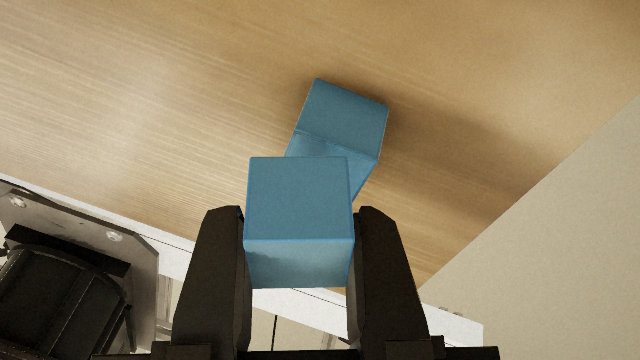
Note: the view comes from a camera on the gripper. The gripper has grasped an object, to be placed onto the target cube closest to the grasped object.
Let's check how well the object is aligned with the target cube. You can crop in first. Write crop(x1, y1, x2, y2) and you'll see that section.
crop(130, 30, 460, 360)
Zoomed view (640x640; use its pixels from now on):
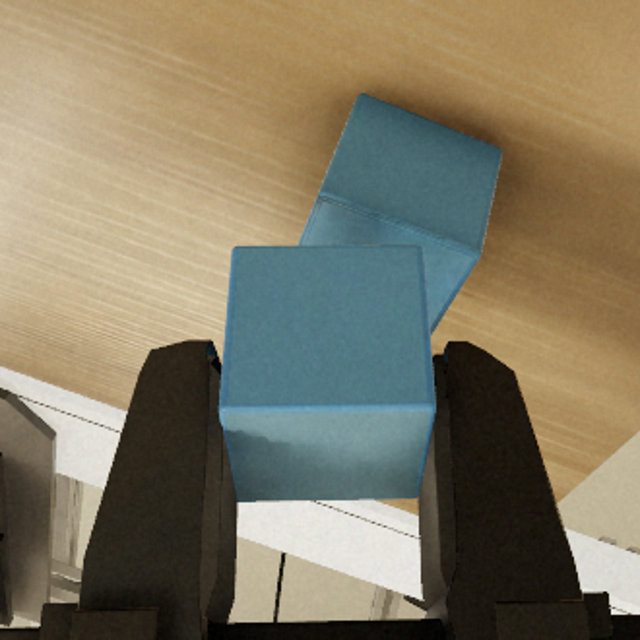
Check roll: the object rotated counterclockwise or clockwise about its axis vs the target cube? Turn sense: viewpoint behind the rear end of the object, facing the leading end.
Counterclockwise
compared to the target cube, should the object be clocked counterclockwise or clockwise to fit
clockwise
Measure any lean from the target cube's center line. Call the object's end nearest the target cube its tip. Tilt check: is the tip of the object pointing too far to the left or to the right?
left
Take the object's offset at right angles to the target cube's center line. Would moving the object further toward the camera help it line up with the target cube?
No
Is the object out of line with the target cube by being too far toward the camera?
Yes
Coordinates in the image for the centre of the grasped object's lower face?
[328, 300]
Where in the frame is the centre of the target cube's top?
[373, 278]
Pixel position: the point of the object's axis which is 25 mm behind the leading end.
[329, 437]
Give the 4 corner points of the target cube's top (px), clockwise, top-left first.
[314, 191], [484, 255], [423, 352], [276, 297]
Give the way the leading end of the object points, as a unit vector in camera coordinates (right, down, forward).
[-0.03, -0.79, 0.62]
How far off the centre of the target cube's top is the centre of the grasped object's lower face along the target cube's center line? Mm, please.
14.2 mm
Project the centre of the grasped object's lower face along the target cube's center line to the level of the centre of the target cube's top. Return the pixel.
[348, 237]
